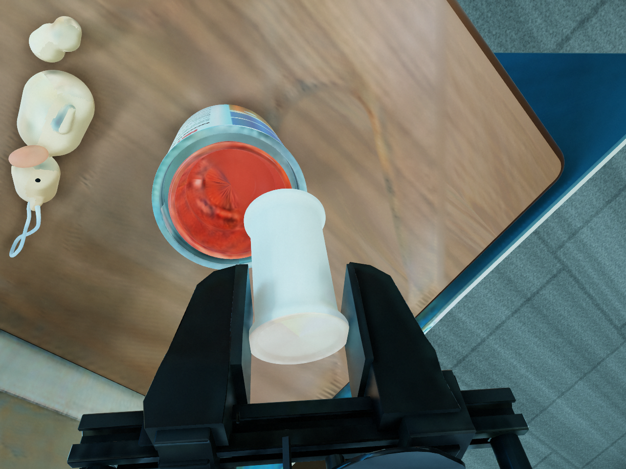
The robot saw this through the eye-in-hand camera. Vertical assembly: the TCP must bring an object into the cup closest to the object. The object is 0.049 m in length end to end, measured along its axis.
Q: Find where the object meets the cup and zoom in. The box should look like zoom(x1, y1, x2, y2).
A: zoom(100, 0, 480, 380)
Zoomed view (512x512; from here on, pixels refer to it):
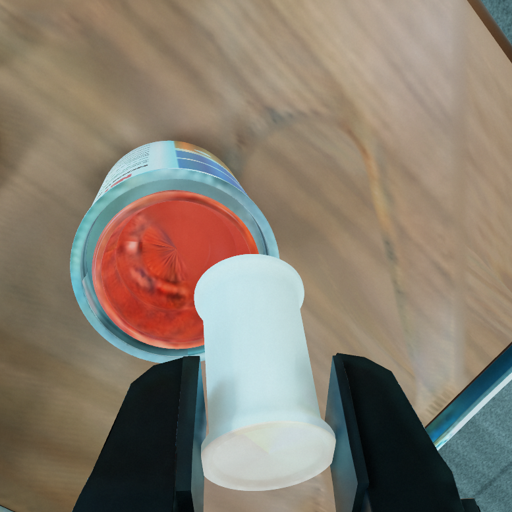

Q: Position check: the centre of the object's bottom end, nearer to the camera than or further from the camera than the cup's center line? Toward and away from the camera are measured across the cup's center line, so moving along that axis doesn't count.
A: further

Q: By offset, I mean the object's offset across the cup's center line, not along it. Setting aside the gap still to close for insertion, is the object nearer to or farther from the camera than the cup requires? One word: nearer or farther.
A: farther

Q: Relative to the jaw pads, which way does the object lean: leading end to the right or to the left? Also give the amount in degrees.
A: left, 3 degrees

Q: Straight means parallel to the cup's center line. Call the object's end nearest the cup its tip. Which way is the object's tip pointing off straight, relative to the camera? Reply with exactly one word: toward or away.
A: toward

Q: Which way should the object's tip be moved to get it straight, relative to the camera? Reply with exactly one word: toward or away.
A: away

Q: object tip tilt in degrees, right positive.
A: 7

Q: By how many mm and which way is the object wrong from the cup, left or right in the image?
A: 17.5 mm right

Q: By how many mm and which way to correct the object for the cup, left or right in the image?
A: 17.5 mm left

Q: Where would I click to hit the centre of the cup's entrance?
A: [179, 275]

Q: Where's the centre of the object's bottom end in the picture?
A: [249, 294]

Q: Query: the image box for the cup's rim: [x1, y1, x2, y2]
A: [100, 201, 253, 343]

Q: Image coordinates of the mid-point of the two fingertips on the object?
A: [265, 388]

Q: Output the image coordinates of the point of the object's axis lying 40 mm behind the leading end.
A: [264, 422]

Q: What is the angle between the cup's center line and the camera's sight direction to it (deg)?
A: 20 degrees

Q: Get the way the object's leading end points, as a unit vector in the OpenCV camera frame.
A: [-0.13, -0.74, 0.67]

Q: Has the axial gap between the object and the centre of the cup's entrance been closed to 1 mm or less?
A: no

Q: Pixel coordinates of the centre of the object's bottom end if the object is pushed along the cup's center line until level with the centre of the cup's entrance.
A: [241, 275]
